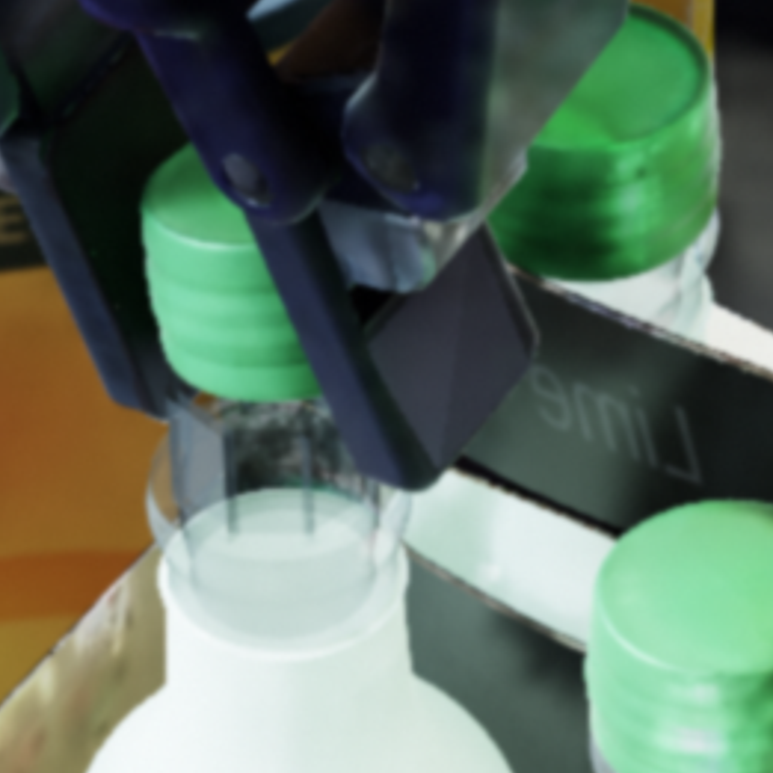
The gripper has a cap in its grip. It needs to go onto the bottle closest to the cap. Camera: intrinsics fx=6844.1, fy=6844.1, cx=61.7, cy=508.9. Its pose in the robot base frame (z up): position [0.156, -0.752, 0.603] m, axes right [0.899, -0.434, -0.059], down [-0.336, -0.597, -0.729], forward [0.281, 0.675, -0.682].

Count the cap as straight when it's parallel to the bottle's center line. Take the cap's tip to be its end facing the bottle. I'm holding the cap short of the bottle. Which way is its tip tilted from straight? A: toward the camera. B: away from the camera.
A
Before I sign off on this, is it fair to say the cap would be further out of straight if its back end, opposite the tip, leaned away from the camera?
Yes
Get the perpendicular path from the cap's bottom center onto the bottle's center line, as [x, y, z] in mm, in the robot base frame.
[-2.7, 0.1, 0.0]
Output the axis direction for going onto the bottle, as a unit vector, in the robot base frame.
[0.00, 0.00, -1.00]
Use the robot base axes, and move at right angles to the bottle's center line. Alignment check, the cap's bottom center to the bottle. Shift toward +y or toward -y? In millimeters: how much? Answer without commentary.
+y, 0.1 mm
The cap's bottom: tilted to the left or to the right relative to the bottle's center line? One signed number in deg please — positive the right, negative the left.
+6
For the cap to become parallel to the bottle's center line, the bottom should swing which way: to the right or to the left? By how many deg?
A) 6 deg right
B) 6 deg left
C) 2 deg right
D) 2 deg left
B
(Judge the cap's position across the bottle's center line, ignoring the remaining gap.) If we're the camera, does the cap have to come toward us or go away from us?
toward us
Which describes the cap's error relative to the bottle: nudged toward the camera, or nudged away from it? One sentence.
It's nudged away from the camera.
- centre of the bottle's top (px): (272, 368)
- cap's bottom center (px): (296, 336)
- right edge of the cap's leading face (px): (430, 316)
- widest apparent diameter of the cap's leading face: 266 px
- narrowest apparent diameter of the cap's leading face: 138 px
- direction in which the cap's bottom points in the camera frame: [0.17, 0.83, 0.53]
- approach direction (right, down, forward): [0.06, 0.73, 0.68]
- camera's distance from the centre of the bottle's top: 65.4 cm
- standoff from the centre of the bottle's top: 3.0 mm
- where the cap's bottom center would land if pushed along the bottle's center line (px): (297, 359)
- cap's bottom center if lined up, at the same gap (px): (271, 345)
